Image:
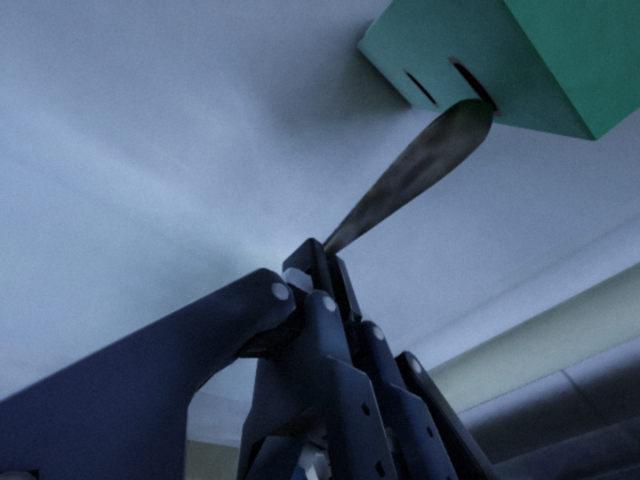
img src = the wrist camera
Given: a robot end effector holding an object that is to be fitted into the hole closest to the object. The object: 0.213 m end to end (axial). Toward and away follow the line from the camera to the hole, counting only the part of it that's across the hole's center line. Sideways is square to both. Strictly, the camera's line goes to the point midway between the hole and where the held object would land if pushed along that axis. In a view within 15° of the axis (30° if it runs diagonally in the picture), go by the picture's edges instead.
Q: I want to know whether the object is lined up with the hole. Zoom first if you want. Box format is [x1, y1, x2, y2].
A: [340, 0, 580, 240]
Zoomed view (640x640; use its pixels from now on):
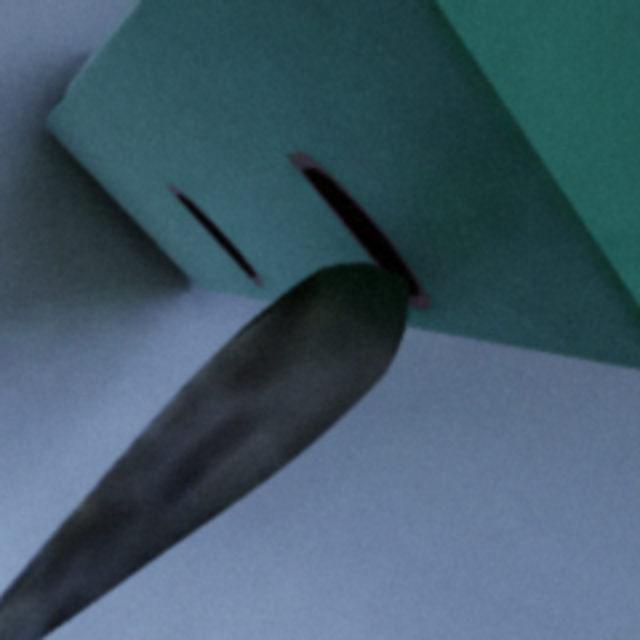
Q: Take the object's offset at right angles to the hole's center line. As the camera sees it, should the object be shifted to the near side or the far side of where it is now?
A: the far side
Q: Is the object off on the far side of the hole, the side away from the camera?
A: No
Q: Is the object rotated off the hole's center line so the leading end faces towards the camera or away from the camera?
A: Away
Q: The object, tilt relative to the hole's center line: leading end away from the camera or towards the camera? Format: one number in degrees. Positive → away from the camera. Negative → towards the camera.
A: 6
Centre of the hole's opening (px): (368, 234)
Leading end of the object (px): (402, 281)
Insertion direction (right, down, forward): [0.62, -0.67, -0.40]
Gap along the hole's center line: 2.1 mm
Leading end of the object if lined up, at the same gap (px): (355, 248)
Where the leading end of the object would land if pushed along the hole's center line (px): (416, 268)
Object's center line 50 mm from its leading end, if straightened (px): (136, 546)
